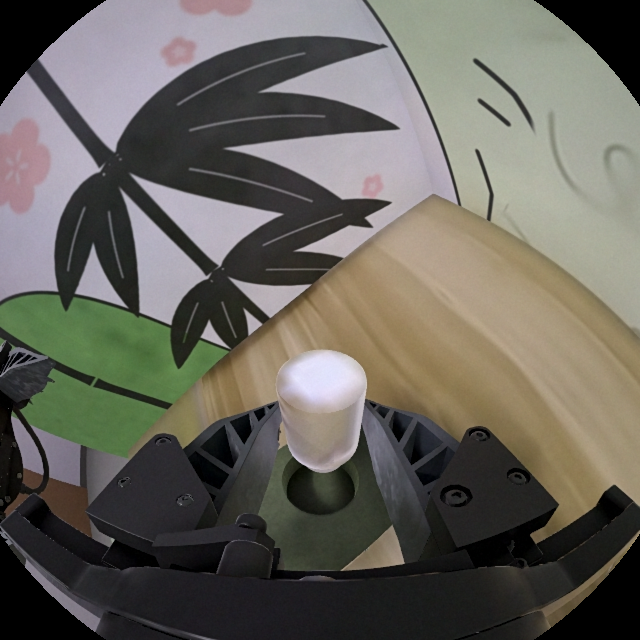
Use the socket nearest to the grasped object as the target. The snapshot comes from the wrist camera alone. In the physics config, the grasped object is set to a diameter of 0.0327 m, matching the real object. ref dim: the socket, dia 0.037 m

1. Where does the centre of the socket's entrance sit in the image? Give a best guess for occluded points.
(320, 479)

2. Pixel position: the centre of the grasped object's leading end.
(323, 453)

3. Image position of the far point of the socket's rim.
(319, 446)

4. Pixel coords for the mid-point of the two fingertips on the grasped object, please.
(322, 402)

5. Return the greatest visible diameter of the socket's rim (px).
77

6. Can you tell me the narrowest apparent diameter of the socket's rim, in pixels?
68

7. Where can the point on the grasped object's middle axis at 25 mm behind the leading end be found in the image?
(322, 426)

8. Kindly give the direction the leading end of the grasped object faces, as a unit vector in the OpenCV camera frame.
[0.02, 0.85, 0.53]

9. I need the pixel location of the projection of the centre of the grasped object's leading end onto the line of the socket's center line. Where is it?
(320, 478)

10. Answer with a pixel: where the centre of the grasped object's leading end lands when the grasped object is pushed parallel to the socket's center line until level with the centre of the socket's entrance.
(323, 454)

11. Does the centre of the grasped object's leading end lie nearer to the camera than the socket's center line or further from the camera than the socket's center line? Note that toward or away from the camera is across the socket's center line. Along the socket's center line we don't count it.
further

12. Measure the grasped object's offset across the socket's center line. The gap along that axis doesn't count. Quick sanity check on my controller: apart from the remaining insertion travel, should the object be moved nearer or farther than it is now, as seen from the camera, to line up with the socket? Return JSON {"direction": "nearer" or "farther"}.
{"direction": "nearer"}

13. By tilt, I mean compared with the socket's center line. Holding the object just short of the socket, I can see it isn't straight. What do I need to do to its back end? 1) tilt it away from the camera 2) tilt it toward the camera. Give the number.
2

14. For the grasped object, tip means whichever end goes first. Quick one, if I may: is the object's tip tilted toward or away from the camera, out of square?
Toward

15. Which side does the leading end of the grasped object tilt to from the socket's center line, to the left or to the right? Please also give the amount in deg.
1° right
